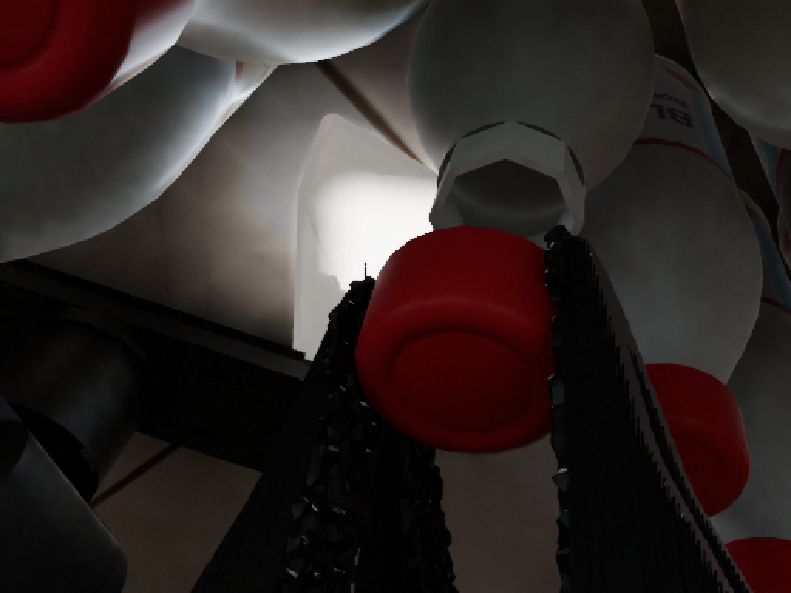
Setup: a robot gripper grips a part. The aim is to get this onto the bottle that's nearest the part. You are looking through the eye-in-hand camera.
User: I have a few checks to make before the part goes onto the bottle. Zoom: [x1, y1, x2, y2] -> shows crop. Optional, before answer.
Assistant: [250, 70, 650, 470]
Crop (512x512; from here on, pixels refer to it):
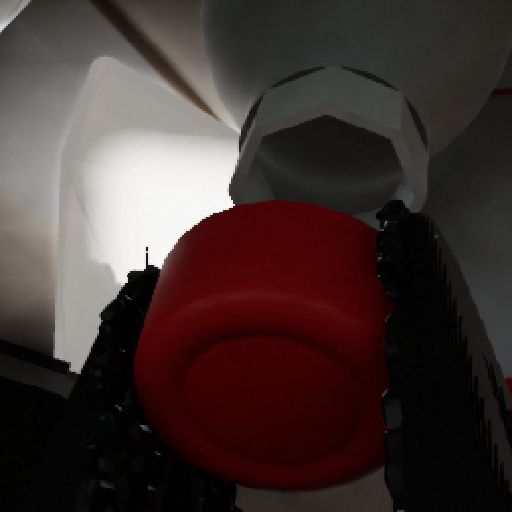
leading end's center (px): [288, 311]
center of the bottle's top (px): [325, 194]
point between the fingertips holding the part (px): [285, 262]
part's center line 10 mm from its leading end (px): [276, 375]
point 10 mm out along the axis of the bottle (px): [318, 236]
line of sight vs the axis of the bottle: 29°
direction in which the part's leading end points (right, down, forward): [0.20, -0.63, 0.75]
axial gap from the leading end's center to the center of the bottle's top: 19.7 mm
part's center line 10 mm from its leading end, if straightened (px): [277, 368]
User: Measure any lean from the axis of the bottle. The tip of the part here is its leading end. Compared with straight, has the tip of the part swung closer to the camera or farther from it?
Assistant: closer
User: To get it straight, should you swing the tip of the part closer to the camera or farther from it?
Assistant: farther
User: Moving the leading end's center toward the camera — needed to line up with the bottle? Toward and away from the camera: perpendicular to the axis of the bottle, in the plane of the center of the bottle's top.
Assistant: yes
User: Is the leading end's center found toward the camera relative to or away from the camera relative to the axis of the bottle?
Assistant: away
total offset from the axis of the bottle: 4.5 mm
